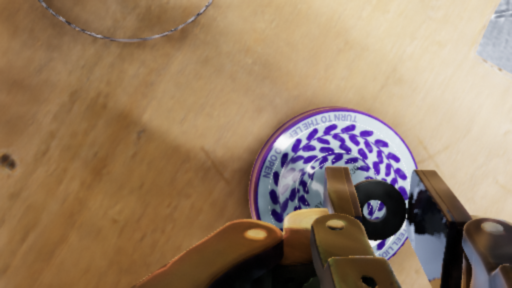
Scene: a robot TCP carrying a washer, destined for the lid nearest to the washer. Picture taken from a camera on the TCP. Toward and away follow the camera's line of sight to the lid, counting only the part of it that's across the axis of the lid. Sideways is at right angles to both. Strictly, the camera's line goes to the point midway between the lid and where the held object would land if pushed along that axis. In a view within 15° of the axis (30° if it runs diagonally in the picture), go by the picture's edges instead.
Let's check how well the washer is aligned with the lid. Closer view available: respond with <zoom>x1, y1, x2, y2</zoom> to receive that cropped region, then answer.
<zoom>190, 28, 450, 288</zoom>
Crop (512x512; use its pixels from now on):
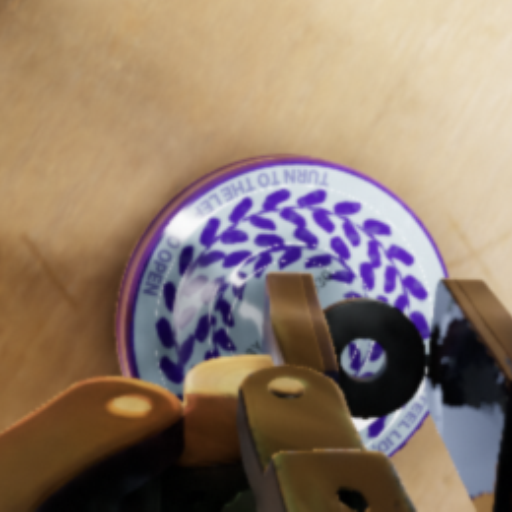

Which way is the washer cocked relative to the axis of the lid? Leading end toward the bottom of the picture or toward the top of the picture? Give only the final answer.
up

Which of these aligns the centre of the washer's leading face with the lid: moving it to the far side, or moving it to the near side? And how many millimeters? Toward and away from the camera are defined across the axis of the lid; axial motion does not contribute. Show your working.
Leading end at (361, 356), lid at (292, 326)
Gap along the axis ≈ 34.5 mm
Pushed straight on, it lands at (296, 325)
Its miss has a component of 2.9 px to the far side
Scale that way ≈ 5.01 px/mm
Offset = 2.9 / 5.01 = 0.6 mm
Answer: 0.6 mm to the near side

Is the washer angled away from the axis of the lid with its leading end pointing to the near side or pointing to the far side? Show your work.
Leading end at (361, 356)
10 mm back along its center line: (372, 375)
If it were straight, that would be at (385, 367)
The difference has a component of 7.6 px to the near side
At about 6.29 px/mm, that's 7.6 / 6.29 = 1.2 mm
Its back end leans asin(1.2 / 10) = 7° that way, so its leading end points to the far side
Answer: far side
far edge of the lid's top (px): (404, 381)
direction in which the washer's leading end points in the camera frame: [0.05, -0.17, 0.98]
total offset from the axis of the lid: 0.9 mm
